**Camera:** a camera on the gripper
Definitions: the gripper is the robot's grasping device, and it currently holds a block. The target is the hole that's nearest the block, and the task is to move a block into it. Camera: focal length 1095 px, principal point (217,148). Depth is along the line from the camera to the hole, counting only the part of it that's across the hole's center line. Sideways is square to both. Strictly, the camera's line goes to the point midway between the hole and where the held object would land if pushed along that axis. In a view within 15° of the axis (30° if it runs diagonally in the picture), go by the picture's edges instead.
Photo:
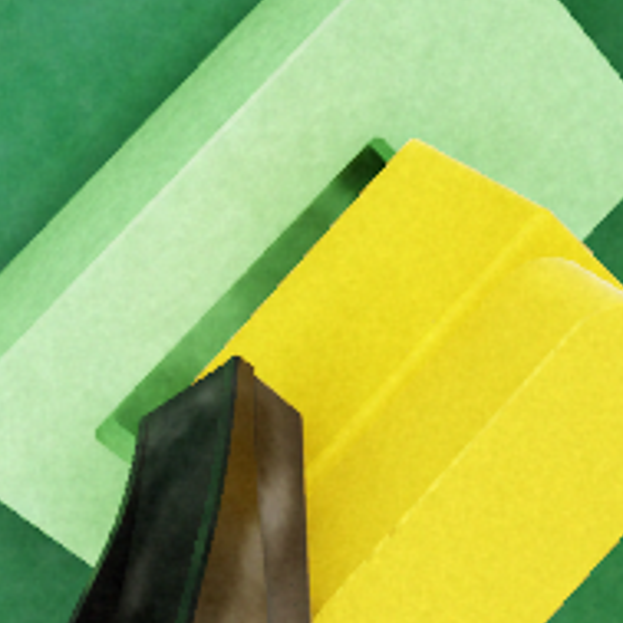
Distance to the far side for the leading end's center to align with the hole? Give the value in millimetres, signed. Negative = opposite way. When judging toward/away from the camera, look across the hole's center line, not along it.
0.3

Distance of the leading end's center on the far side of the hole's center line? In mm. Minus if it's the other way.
-0.3

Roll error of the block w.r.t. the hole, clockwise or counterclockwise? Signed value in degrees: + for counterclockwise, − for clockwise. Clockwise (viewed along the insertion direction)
2.4

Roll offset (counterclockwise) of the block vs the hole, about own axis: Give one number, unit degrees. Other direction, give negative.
2.4

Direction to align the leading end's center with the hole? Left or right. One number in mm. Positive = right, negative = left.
-5.9

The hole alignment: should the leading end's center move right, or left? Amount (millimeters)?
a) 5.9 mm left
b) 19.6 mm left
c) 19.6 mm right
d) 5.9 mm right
a

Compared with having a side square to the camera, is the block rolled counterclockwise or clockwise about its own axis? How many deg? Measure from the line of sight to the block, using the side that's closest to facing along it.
counterclockwise, 5.8 degrees
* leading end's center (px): (344,338)
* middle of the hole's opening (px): (304,347)
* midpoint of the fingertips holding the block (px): (330,504)
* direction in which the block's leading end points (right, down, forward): [-0.27, -0.25, 0.93]
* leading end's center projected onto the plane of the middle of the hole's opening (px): (329,322)
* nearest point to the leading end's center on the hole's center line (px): (319,363)
